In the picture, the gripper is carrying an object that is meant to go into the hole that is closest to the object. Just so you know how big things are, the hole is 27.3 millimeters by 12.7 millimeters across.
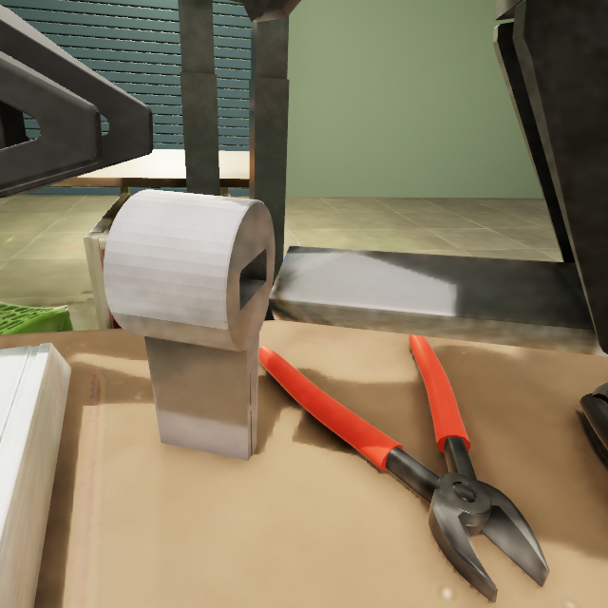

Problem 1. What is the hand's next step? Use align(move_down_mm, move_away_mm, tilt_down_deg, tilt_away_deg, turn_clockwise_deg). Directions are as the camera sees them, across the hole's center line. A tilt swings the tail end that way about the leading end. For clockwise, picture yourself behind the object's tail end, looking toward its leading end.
align(0.1, 2.2, 2, 5, 27)
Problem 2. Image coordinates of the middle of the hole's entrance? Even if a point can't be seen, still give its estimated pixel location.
(254, 277)
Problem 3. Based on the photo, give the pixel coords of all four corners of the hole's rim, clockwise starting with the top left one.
(239, 272), (266, 247), (266, 280), (239, 311)
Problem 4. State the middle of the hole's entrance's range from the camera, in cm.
14.5 cm
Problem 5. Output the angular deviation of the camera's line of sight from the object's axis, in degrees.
71
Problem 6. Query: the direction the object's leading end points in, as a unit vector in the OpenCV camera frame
[-0.96, -0.09, 0.27]
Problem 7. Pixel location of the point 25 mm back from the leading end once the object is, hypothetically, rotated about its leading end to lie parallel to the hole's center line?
(360, 290)
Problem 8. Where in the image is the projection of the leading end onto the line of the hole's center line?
(283, 280)
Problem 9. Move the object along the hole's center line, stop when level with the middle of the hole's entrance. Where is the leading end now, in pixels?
(252, 276)
